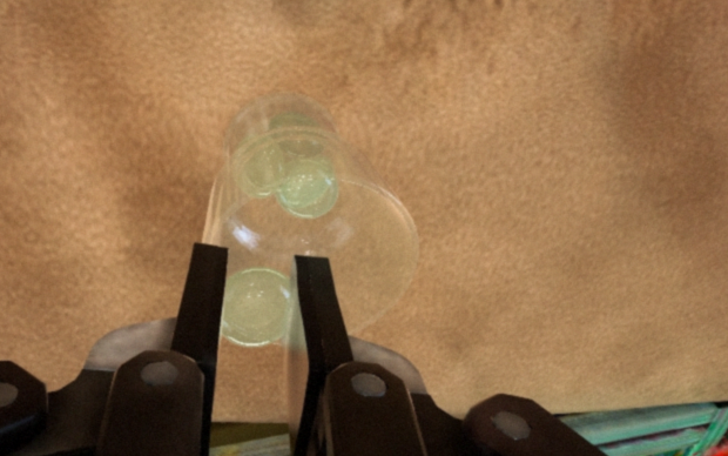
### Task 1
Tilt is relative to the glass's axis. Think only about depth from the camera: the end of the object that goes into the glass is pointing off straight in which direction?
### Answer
Away from the camera
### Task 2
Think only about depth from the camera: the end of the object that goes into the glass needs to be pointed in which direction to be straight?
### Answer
Toward the camera
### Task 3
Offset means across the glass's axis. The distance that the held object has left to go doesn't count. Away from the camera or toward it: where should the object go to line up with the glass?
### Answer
Away from it
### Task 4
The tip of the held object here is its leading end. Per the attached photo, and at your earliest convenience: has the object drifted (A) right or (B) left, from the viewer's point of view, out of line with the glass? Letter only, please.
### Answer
B
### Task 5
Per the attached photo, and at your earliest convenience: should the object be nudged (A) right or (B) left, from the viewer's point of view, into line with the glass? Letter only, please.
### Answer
A
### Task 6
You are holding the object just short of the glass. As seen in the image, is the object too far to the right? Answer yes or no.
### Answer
No
